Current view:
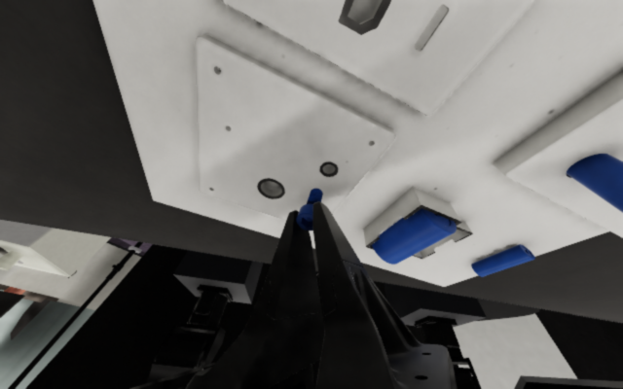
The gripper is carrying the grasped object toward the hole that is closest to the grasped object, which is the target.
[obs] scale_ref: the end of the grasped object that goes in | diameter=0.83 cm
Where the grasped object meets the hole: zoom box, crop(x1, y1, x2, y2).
crop(250, 140, 350, 240)
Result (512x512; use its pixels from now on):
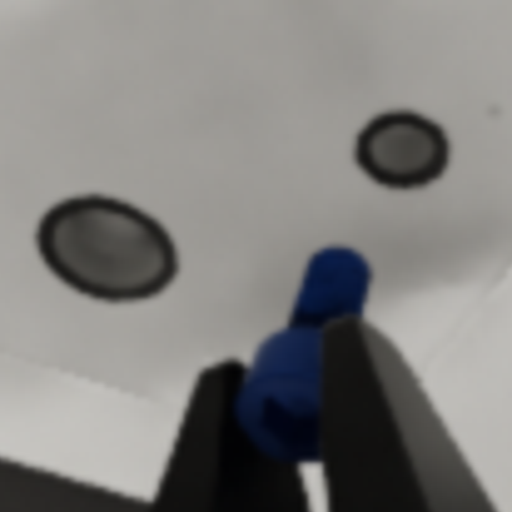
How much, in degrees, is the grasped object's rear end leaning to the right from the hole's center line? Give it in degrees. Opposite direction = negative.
-6
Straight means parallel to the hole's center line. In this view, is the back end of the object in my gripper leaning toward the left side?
Yes
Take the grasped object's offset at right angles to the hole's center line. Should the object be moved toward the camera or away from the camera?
toward the camera
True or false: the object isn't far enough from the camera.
False
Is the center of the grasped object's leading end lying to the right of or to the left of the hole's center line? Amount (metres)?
left, 0.007 m
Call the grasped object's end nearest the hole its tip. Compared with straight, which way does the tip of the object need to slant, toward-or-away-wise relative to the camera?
Toward the camera
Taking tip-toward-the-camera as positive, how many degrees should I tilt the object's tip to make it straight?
10 degrees
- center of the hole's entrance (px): (402, 151)
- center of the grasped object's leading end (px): (339, 270)
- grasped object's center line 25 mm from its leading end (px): (302, 397)
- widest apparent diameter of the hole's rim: 66 px
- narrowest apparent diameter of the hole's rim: 52 px
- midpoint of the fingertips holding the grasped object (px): (294, 358)
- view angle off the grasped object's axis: 34°
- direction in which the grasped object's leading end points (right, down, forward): [0.18, -0.55, 0.82]
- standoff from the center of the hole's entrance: 0.016 m
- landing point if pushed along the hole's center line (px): (347, 190)
